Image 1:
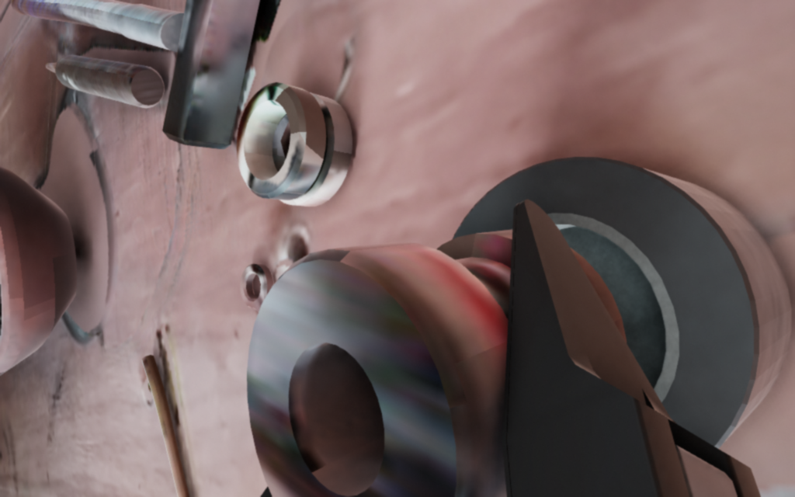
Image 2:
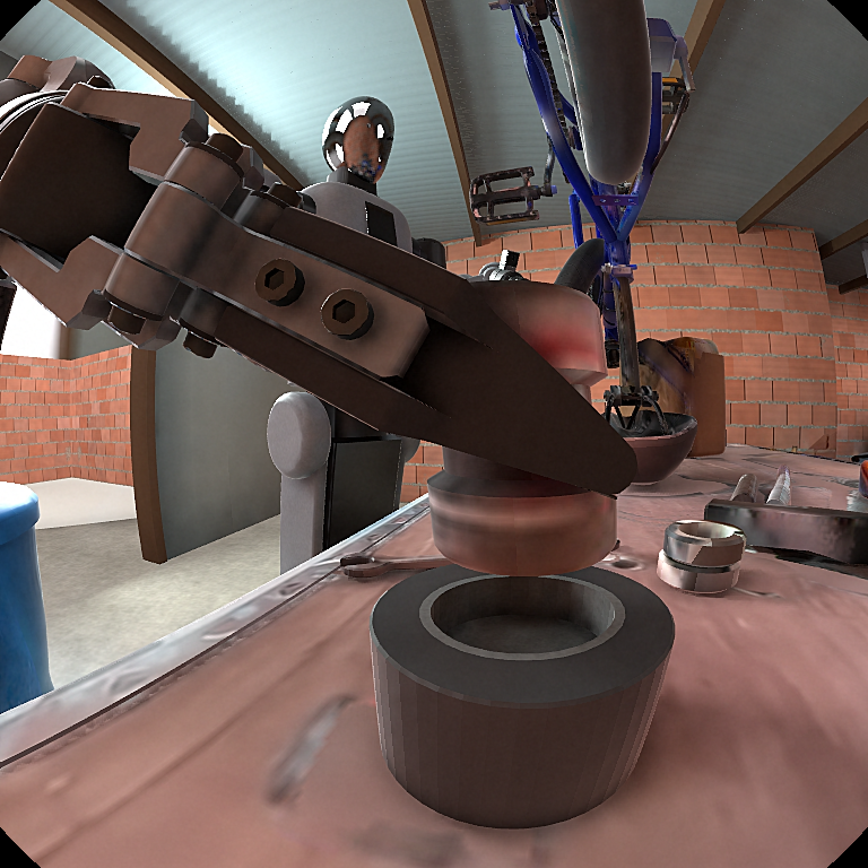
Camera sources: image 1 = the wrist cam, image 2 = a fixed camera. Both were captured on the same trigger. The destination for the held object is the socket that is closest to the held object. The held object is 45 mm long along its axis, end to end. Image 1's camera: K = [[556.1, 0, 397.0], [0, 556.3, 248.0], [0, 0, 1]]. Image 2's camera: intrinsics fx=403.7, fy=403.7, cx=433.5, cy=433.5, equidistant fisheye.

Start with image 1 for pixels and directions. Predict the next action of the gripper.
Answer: It's lined up and straight, so guide it straight in.
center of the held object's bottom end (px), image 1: (526, 333)
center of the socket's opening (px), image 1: (564, 322)
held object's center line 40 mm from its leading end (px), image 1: (354, 374)
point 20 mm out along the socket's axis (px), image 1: (507, 335)
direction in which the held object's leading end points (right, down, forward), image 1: [0.65, 0.00, 0.76]
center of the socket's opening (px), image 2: (523, 608)
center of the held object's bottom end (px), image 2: (525, 544)
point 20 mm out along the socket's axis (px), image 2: (528, 512)
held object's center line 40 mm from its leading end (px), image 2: (524, 330)
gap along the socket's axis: 13.6 mm
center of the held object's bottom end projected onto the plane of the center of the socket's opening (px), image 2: (522, 607)
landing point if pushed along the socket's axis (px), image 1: (563, 324)

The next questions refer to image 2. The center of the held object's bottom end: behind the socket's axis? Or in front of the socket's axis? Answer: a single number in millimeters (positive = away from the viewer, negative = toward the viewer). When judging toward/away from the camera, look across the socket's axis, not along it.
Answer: 0.3

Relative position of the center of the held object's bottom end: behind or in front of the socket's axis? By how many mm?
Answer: behind, 0.3 mm
